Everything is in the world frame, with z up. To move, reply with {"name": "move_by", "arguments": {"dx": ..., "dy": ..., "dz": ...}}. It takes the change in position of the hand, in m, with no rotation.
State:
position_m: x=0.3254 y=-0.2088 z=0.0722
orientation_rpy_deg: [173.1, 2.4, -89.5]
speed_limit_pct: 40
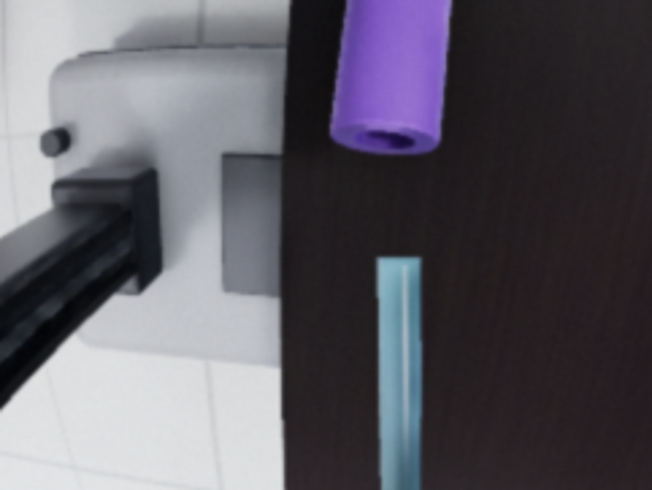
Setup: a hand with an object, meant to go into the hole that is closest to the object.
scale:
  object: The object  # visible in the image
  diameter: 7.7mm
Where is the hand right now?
x=0.3254 y=-0.2088 z=0.0722
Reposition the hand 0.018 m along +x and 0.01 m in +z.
{"name": "move_by", "arguments": {"dx": 0.0180, "dy": 0.0000, "dz": 0.0100}}
